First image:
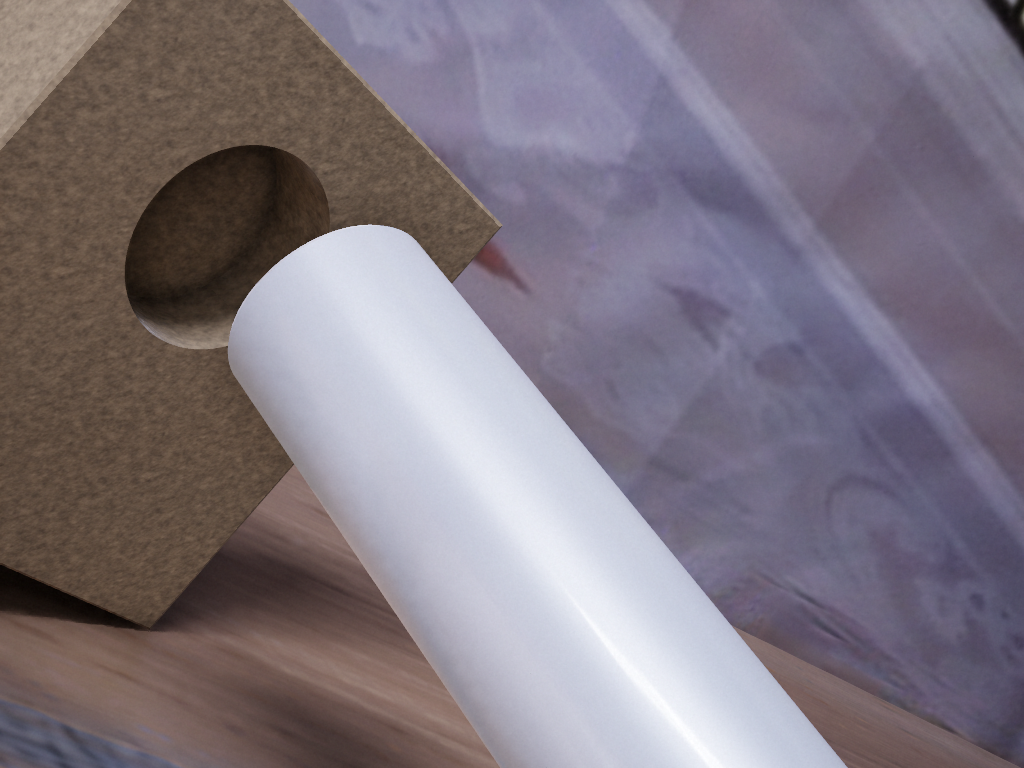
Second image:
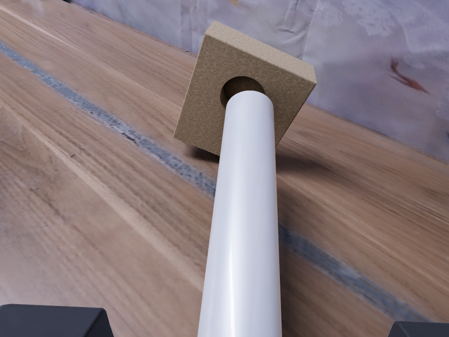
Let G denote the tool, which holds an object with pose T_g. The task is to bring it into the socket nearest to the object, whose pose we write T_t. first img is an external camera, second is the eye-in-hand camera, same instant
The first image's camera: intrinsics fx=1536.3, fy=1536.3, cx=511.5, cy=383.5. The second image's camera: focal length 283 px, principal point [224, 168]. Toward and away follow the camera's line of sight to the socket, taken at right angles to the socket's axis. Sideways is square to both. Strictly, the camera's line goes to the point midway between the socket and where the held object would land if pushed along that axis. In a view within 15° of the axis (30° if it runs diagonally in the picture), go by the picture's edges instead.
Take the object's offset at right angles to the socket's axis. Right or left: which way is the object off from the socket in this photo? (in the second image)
It's off to the right.

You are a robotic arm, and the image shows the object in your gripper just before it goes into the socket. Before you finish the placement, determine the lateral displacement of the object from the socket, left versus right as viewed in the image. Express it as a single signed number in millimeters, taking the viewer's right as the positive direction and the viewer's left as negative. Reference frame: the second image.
+8 mm

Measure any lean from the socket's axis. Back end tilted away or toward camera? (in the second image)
away

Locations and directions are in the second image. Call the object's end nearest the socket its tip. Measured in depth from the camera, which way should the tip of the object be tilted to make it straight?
Away from the camera

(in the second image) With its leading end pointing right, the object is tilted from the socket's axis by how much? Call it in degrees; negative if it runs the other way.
-5.9

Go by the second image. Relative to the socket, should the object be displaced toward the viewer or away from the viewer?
Away from the viewer

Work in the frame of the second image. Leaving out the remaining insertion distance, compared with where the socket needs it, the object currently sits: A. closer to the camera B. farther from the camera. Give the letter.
A
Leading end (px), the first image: [325, 307]
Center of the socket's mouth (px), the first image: [231, 250]
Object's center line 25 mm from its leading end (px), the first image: [394, 400]
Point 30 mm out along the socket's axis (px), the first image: [313, 328]
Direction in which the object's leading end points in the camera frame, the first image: [-0.55, -0.68, 0.50]
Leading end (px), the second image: [249, 109]
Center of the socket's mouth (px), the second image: [242, 98]
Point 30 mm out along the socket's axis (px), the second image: [238, 114]
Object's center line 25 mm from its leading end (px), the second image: [248, 128]
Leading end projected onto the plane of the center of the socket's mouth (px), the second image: [251, 98]
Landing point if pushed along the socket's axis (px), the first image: [268, 254]
